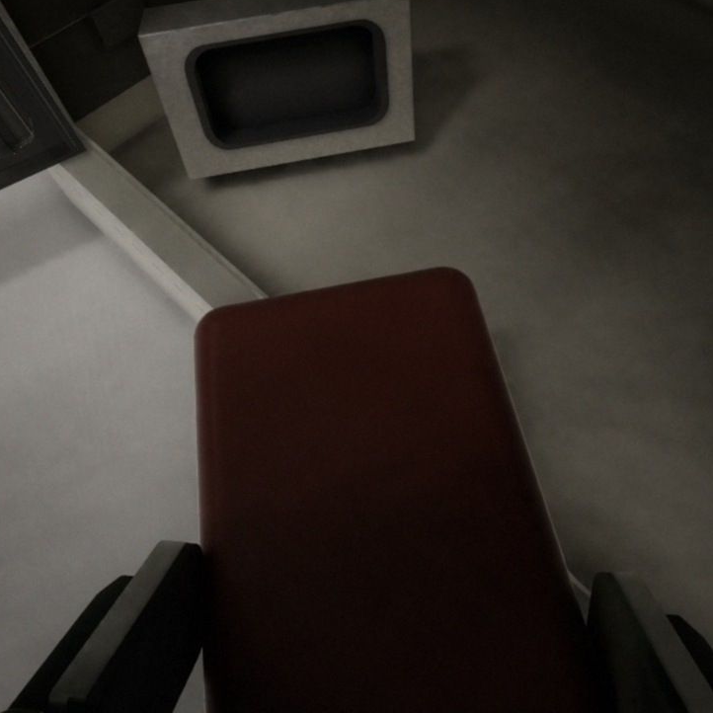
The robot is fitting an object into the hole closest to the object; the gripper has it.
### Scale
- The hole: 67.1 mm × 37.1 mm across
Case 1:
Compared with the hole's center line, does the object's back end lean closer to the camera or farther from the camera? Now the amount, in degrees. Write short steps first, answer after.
If it were straight, the object would be seen about 45° from end-on
It's seen about 58° from end-on
Its back end leans 58 - 45 = 13° farther from the camera, so its leading end points closer to the camera
So: Farther, 13°
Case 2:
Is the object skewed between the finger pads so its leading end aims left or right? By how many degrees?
Left, 15°
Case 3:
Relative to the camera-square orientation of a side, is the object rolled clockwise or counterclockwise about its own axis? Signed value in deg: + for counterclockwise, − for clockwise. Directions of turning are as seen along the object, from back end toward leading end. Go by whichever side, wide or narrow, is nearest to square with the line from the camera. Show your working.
Across its leading end, its midline runs from (219, 335) to (451, 292)
Square to the camera, that would run from (219, 333) to (451, 293)
So it's rolled about 1° counterclockwise
So: 1
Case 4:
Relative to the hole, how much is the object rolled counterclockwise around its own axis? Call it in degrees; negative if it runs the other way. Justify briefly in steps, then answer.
Across its leading end, its midline runs from (219, 335) to (451, 292)
Matched to the hole, that would run from (219, 334) to (451, 293)
So it's rolled about 1° counterclockwise
So: 1
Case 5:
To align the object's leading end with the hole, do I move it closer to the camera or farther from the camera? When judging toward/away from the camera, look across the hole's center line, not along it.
Closer
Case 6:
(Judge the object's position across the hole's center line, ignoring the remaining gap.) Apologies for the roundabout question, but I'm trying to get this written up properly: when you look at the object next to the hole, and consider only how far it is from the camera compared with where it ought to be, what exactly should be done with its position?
Move it closer to the camera
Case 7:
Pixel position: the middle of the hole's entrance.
(292, 88)
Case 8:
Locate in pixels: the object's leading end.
(336, 313)
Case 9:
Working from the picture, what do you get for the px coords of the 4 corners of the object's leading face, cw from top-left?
(202, 304), (454, 258), (448, 321), (234, 361)
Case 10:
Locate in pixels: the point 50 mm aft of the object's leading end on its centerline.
(371, 516)
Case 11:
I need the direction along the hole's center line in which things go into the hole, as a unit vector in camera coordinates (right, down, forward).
[-0.17, -0.71, 0.68]
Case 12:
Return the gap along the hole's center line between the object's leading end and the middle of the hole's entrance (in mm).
117.9 mm
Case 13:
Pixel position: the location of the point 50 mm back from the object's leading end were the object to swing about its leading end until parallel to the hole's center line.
(371, 495)
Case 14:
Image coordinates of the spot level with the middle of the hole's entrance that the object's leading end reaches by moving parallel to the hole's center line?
(294, 100)
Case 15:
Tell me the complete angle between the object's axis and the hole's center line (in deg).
13°
